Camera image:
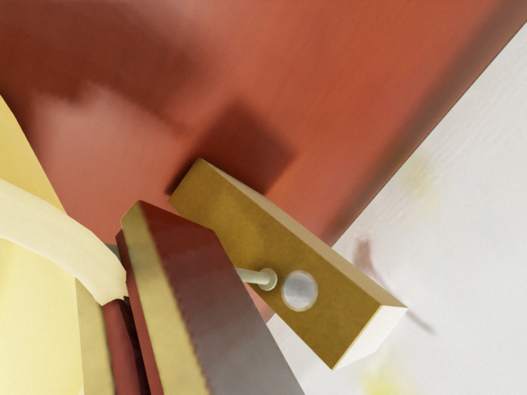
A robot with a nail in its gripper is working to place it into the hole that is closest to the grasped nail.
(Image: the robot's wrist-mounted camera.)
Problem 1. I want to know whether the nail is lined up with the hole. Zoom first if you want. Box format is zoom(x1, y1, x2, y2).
zoom(220, 230, 330, 340)
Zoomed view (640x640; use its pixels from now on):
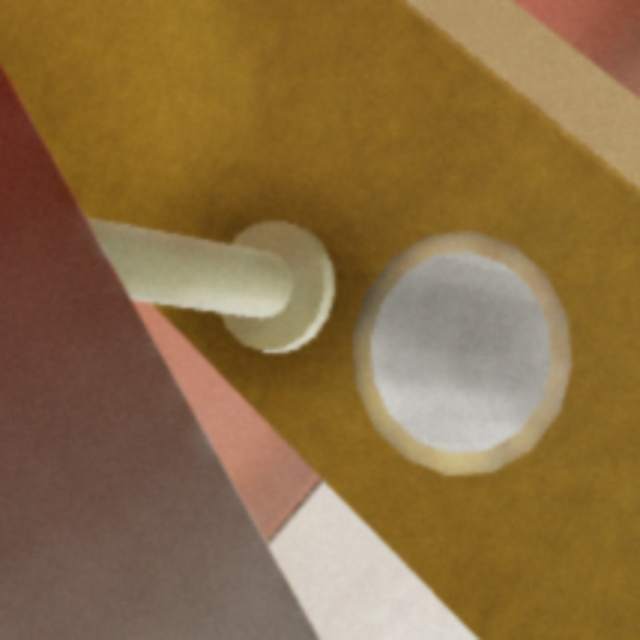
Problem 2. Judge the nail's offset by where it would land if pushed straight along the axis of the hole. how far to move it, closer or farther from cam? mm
closer, 6.9 mm
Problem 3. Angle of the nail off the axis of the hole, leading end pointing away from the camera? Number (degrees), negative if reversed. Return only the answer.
-3
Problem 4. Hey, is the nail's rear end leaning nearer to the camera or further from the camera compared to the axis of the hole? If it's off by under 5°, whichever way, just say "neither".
neither
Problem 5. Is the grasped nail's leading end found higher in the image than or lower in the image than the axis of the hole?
Higher
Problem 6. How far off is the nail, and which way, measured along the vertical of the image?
1.6 mm toward the top
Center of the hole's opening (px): (459, 351)
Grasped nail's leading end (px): (279, 287)
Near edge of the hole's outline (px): (551, 366)
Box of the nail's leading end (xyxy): [226, 222, 334, 352]
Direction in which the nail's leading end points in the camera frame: [0.52, 0.28, 0.81]
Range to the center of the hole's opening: 10.0 cm
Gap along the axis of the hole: 6.2 mm
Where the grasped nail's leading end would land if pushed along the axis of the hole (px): (336, 297)
